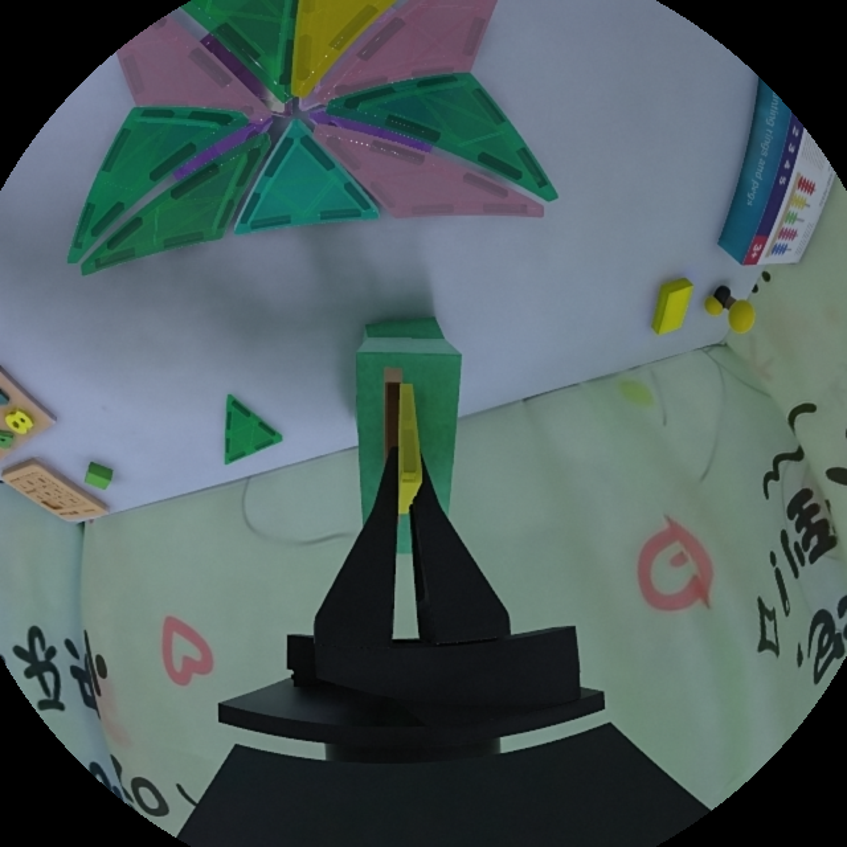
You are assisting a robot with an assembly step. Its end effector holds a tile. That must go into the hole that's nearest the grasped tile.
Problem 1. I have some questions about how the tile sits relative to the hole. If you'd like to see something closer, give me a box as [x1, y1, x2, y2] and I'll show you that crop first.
[280, 290, 580, 590]
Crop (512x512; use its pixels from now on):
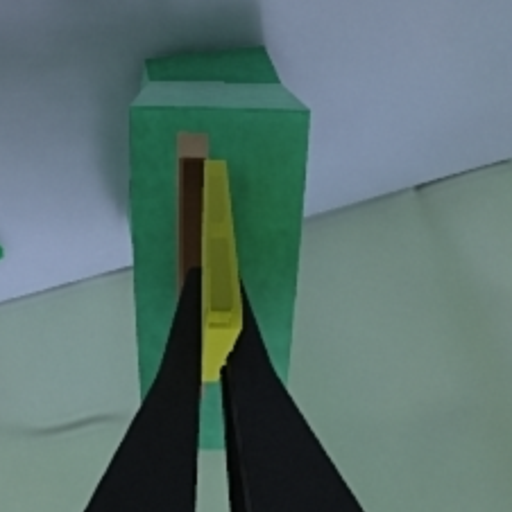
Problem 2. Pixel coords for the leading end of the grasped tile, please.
(211, 279)
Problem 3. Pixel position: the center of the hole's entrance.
(191, 280)
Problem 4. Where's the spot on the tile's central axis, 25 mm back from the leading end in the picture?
(212, 330)
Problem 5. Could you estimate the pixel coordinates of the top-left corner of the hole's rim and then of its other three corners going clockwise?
(179, 156), (206, 157), (202, 382), (180, 382)
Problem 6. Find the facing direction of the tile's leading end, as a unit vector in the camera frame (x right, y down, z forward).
[-0.06, -0.42, 0.90]
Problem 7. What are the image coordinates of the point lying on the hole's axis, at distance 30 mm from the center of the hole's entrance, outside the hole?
(189, 336)
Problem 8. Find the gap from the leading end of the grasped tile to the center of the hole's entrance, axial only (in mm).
3.1
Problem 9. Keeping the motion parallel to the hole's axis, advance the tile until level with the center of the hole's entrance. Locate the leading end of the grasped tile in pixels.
(211, 274)
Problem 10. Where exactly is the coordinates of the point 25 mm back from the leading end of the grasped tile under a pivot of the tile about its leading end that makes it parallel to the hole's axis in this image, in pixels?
(213, 324)
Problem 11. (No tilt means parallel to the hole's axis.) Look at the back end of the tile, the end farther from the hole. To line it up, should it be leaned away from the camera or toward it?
Toward it
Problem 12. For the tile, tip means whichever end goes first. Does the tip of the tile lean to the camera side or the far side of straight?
It leans to the camera side, by 3.6°.
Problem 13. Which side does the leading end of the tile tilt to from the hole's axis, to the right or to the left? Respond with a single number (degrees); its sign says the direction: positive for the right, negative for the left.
0.3
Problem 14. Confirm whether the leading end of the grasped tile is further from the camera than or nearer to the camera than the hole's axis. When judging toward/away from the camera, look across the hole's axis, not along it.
Nearer
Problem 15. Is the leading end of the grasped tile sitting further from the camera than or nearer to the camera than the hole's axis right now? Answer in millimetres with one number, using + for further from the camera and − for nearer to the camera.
-2.0
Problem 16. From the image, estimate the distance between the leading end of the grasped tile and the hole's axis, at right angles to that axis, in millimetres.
6.1
